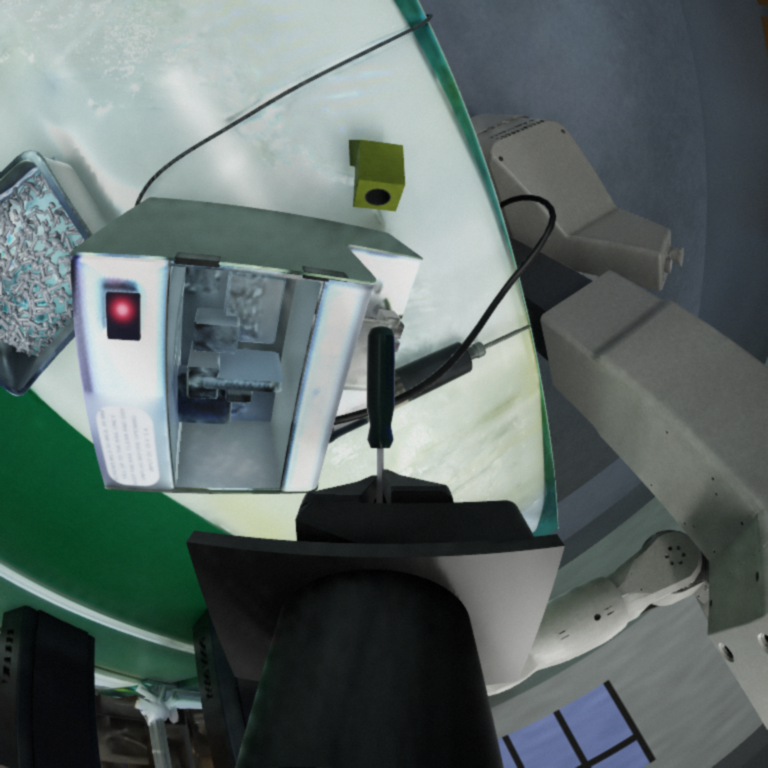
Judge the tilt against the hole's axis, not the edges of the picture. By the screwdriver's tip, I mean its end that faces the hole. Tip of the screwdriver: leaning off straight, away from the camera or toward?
Toward
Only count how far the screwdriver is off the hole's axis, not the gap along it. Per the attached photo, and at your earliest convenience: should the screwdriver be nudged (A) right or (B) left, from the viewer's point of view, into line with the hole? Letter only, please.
B
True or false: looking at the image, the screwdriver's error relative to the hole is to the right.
True
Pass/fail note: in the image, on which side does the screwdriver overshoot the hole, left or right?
Right
